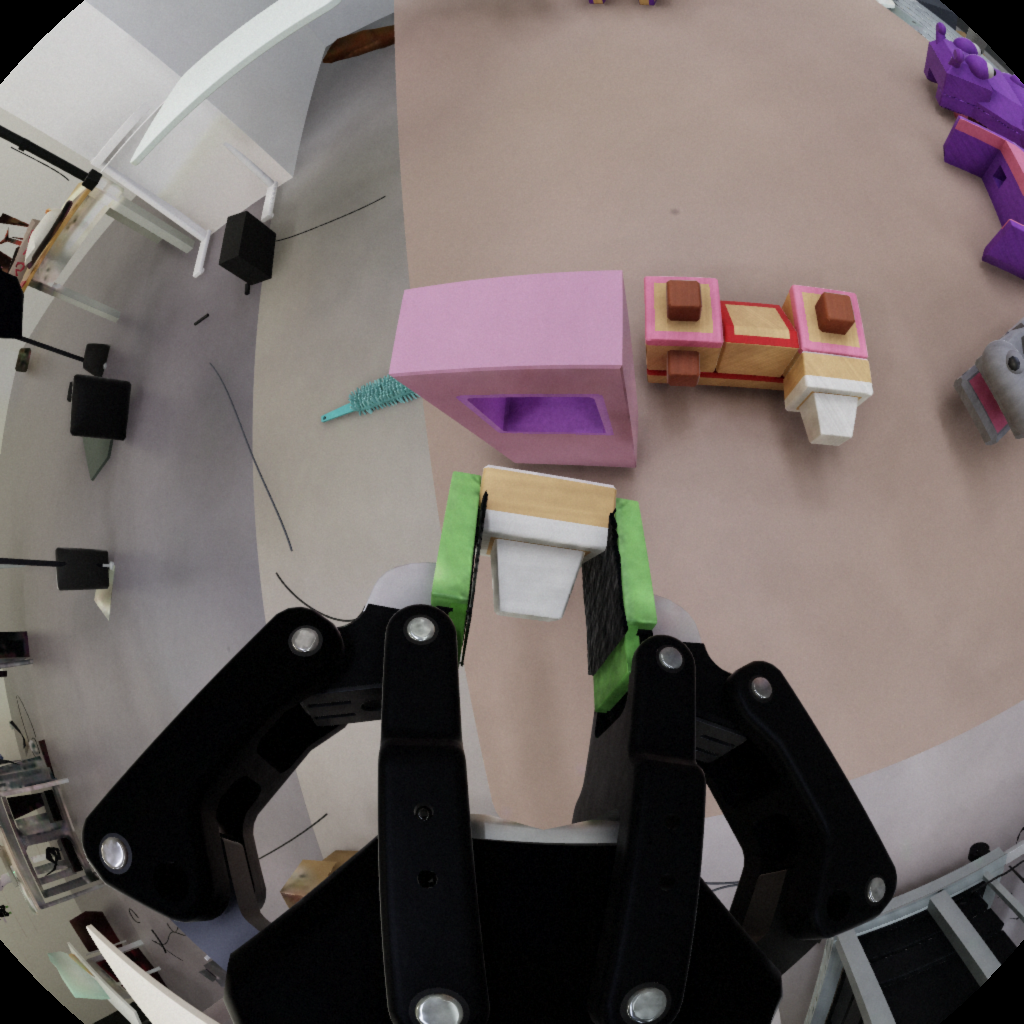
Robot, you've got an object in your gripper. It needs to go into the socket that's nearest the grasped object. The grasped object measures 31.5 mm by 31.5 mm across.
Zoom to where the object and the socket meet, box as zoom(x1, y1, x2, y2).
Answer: zoom(310, 320, 740, 750)
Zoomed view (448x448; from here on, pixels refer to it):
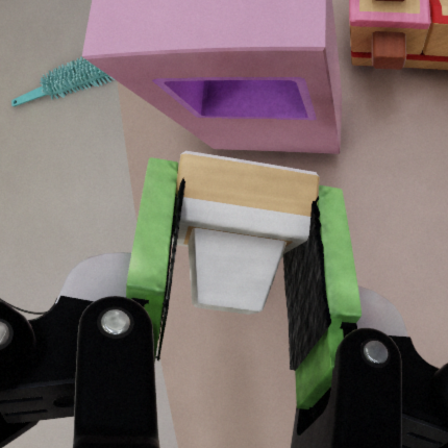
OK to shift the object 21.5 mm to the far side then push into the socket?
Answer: No. Swing the object's rear end 2° right and 11° to the far side, pivoting on its leading end. Twist it 21° counterclockwise, as seen from its rear end. Then make that move, and guide it straight in.
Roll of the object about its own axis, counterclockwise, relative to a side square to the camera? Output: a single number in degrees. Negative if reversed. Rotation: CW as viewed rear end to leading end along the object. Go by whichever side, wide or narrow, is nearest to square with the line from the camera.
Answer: -7
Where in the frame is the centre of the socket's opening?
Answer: (241, 100)
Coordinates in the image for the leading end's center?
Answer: (241, 181)
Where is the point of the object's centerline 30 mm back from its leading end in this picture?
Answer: (226, 301)
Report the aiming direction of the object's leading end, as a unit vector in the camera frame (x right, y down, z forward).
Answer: [0.13, -0.95, 0.27]
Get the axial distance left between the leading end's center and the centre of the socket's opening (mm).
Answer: 27.2 mm
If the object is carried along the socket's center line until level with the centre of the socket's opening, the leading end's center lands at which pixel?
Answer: (249, 77)
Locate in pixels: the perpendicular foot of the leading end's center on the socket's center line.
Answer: (234, 189)
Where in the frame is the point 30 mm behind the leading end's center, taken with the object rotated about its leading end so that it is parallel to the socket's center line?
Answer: (231, 301)
